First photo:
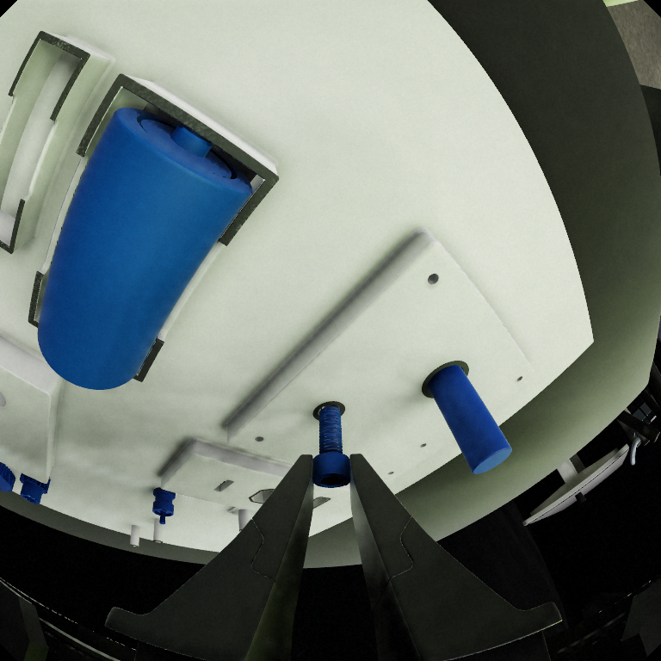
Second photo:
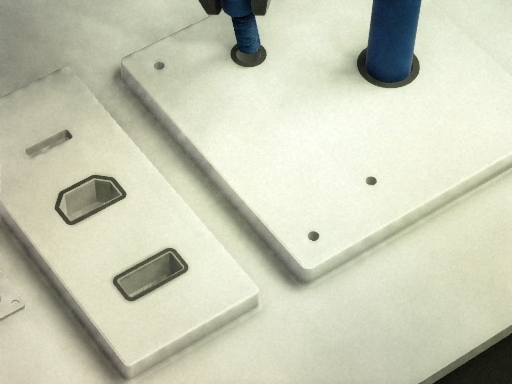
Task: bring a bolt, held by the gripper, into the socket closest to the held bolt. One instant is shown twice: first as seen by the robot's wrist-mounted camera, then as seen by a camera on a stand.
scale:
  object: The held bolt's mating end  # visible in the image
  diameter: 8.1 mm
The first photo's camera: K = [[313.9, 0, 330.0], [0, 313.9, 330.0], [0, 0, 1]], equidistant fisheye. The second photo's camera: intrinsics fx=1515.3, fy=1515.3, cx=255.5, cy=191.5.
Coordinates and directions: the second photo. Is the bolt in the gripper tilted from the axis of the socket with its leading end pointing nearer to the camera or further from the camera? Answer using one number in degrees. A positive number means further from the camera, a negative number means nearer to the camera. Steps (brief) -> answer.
Leading end at (249, 46)
20 mm back along its center line: (240, 5)
If it were straight, that would be at (251, 6)
The difference has a component of 1.0 px further from the camera
At about 2.07 px/mm, that's 1.0 / 2.07 = 0.5 mm
Its tail end leans asin(0.5 / 20) = 1° that way, so its leading end points nearer to the camera
Answer: -1
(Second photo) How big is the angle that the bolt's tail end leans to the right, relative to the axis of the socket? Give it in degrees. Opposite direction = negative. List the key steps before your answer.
Leading end at (249, 46)
20 mm back along its center line: (240, 5)
If it were straight, that would be at (251, 6)
The difference has a component of 10.4 px to the left
At about 2.92 px/mm, that's 10.4 / 2.92 = 3.6 mm
Its tail end leans asin(3.6 / 20) = 10° that way, so its leading end points to the right
Answer: -10
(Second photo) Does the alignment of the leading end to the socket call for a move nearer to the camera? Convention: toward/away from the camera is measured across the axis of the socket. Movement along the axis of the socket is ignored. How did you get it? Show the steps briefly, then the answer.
The second photo: leading end at (249, 46), socket at (248, 53)
The first photo: leading end at (330, 412), socket at (329, 411)
Let g be the gap along the axis, d the offset away from the second photo's camera, and s the offset to the right in the second photo
s ≈ 0.3 mm
In the second photo it looks 2.5 mm out along the axis: 0.69 g + 0.72 d = 2.5
In the first photo it looks 0.5 mm out along the axis: 0.81 g - 0.59 d - 0.02 s = 0.5
Solving: g = 1.9 mm, d = 1.7 mm
Answer: yes
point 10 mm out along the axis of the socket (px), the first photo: (334, 432)
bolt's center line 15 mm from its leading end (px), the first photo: (330, 446)
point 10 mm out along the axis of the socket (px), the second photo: (249, 34)
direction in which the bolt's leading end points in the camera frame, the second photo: [0.15, 0.64, 0.76]
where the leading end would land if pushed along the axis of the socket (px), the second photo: (249, 50)
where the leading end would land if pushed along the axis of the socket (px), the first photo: (329, 408)
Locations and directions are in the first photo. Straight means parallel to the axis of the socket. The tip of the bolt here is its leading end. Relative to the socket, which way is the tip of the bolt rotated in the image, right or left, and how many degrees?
Right, 10 degrees
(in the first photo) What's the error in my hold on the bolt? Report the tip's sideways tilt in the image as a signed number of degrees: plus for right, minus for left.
10°
